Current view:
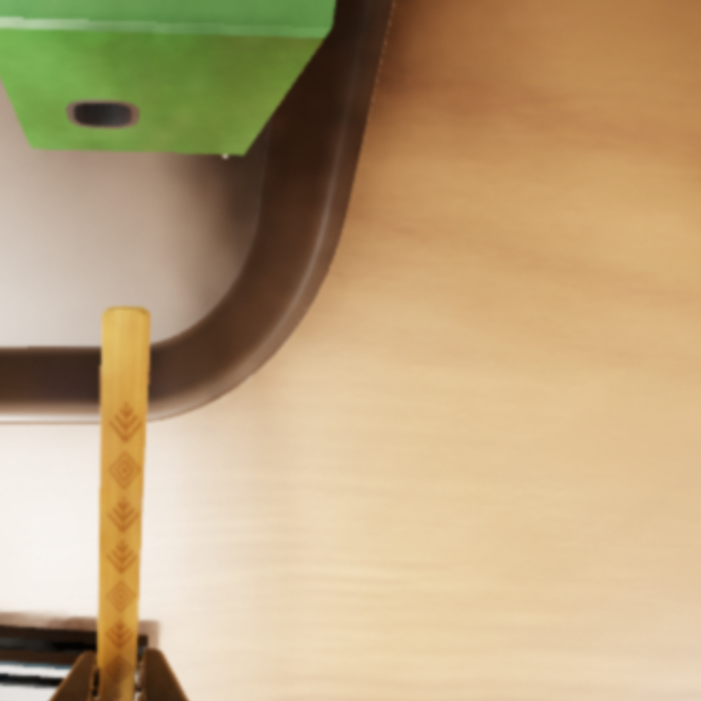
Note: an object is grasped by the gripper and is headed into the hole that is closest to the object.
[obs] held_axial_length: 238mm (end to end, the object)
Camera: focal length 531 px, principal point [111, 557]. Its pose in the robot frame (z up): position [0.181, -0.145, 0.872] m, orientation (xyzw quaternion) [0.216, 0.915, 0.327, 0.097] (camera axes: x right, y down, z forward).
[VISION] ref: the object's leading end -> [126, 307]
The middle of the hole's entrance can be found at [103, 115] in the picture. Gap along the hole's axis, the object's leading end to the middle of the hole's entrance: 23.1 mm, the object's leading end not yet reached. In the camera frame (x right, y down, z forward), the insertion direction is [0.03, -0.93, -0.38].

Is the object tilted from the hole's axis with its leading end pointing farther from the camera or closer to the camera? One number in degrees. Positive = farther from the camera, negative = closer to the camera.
+1
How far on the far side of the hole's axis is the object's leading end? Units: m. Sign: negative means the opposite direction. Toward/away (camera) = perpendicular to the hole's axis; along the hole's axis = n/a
-0.0043
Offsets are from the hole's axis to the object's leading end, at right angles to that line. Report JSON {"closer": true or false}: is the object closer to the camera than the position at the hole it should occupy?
{"closer": true}
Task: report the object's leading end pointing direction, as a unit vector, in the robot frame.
[-0.44, -0.84, -0.33]
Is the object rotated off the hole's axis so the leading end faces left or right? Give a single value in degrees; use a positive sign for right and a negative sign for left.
0
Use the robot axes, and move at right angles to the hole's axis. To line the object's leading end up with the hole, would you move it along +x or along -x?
+x
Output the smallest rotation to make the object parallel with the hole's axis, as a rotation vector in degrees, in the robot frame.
[-1, 1, 0]
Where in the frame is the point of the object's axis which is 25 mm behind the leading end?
[121, 482]
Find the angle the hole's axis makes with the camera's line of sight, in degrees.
72
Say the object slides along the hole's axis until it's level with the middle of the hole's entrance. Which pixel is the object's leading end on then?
[133, 102]
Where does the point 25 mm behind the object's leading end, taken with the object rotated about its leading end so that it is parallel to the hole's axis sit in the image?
[120, 482]
